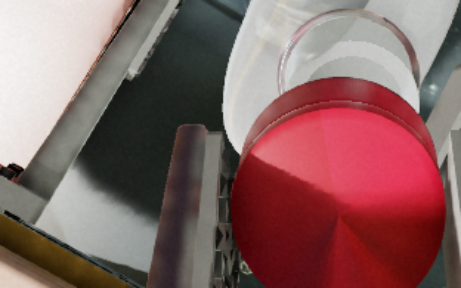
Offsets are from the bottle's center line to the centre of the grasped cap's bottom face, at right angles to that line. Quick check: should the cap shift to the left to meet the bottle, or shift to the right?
It should shift to the right.

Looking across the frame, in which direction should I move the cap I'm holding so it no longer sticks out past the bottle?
To the right.

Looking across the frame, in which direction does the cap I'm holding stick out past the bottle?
To the left.

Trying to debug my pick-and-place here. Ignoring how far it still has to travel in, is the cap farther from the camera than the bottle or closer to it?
Closer

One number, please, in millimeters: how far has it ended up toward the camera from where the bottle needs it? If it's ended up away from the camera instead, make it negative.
+1.0 mm

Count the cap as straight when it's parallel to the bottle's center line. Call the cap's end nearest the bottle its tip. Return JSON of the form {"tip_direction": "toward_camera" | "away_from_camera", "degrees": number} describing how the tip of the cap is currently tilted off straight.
{"tip_direction": "away_from_camera", "degrees": 5}

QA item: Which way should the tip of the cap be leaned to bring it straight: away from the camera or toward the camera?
The tip should be leaned 5° toward the camera.
